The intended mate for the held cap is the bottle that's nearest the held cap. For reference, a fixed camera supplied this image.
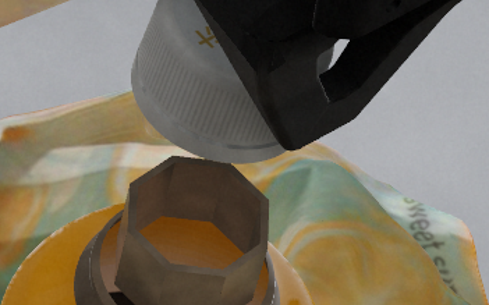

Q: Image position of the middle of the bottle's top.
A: [199, 215]

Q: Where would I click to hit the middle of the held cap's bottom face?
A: [220, 94]

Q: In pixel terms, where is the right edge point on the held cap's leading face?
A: [308, 122]

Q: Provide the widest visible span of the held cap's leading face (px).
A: 185

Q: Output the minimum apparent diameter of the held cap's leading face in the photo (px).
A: 132

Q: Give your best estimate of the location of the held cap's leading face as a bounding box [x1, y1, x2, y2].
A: [130, 25, 309, 165]

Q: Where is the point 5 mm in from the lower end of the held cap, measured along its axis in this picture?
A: [227, 74]

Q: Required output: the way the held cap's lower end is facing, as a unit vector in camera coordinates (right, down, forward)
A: [-0.25, 0.63, 0.74]

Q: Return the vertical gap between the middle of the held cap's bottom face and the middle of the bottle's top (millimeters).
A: 16.0

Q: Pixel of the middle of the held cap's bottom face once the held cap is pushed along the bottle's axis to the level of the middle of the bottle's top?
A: [205, 150]

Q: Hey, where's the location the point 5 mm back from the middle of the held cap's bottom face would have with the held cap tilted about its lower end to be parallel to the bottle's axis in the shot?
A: [225, 75]

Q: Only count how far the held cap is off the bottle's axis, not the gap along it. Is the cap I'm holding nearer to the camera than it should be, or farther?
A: It's farther than it should be.

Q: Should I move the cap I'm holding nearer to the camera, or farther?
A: I should move it nearer.

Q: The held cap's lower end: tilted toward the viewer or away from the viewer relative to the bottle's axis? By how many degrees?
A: 6 degrees toward
